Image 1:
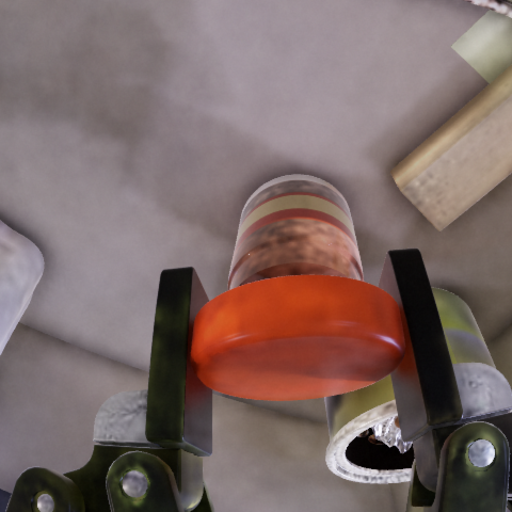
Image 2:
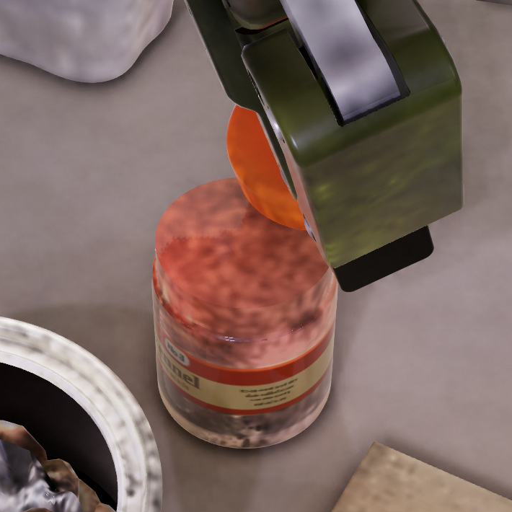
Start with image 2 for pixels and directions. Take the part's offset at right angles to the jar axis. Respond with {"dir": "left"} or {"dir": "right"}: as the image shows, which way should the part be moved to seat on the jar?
{"dir": "left"}
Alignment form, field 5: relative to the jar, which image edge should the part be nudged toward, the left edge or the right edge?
Left edge
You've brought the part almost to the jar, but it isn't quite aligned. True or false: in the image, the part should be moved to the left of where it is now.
True
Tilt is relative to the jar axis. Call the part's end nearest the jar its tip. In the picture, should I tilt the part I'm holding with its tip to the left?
Yes
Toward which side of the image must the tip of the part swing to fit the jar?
Left
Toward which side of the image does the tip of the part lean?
Right
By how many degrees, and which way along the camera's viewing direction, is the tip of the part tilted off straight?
7° away from the camera
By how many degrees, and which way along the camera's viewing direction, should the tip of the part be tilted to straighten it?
7° toward the camera
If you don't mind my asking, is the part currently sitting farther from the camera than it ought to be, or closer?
farther
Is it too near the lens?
No
